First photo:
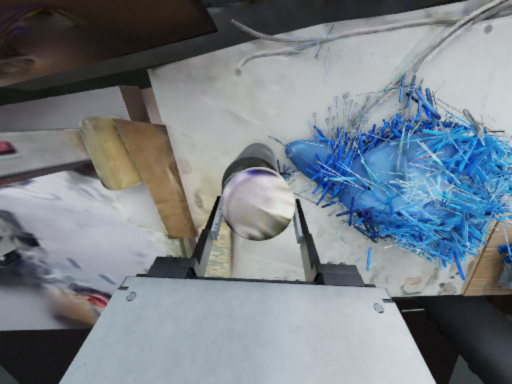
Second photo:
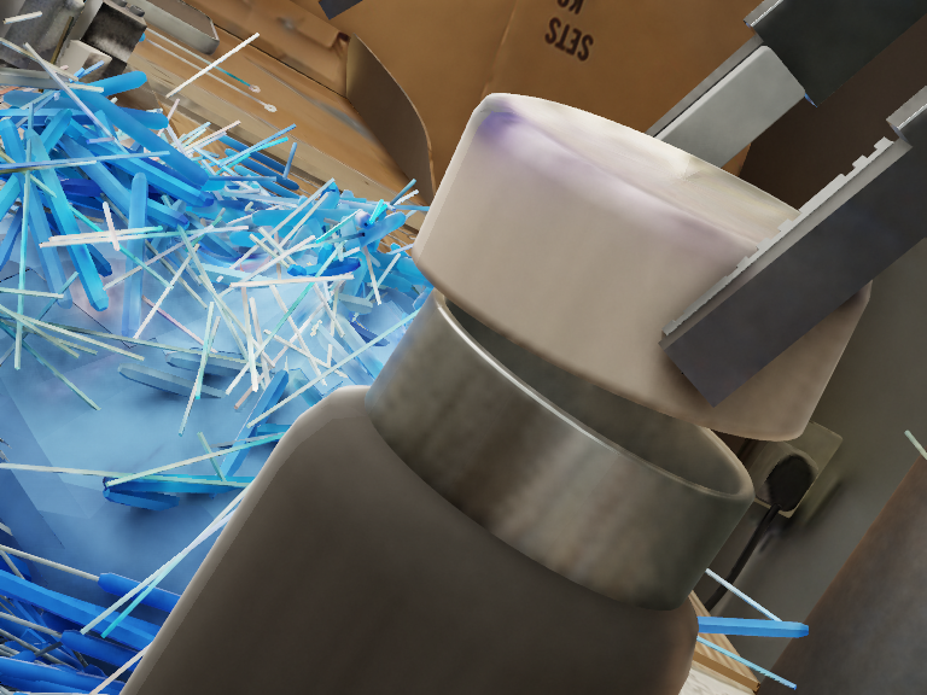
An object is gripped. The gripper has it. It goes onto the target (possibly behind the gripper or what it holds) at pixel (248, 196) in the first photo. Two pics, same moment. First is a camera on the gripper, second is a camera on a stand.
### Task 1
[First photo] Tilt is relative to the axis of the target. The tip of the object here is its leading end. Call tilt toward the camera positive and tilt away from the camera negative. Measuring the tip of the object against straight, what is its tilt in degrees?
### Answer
-8.1°

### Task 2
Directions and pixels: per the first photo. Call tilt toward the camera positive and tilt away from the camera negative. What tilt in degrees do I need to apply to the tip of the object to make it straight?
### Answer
+8.1°

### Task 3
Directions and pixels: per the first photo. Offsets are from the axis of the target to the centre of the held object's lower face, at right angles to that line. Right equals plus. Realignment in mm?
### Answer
-11.0 mm

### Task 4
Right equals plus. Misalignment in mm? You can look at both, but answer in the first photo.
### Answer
11.0 mm

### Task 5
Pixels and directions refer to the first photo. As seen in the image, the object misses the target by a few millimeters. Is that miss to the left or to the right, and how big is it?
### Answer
To the right, 11.0 mm
